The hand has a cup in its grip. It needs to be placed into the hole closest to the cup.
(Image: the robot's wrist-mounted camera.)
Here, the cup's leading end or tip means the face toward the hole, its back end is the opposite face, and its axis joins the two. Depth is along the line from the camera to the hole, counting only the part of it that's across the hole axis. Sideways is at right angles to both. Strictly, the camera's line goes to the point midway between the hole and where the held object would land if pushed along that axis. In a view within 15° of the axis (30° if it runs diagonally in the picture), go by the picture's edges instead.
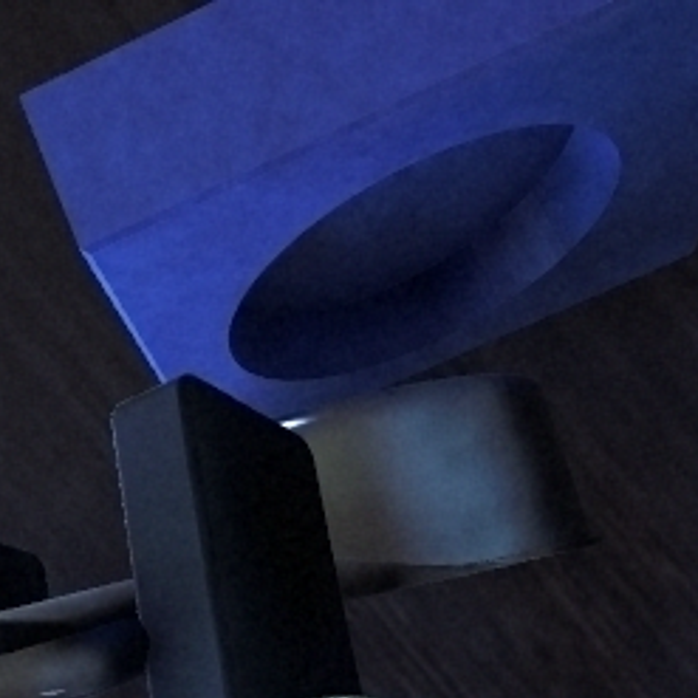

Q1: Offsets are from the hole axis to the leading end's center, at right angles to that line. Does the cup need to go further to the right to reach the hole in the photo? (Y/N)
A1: Y
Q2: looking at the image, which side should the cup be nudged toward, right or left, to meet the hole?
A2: right
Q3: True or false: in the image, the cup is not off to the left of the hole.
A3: False
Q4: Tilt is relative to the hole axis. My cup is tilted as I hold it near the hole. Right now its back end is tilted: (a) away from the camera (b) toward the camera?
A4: a
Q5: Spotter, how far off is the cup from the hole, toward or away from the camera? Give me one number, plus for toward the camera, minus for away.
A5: -11.6 mm
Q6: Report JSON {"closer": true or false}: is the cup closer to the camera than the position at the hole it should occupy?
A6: {"closer": false}
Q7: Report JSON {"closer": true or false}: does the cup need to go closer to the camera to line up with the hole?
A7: {"closer": true}
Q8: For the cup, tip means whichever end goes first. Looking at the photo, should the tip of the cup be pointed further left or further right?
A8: It should be pointed further left.
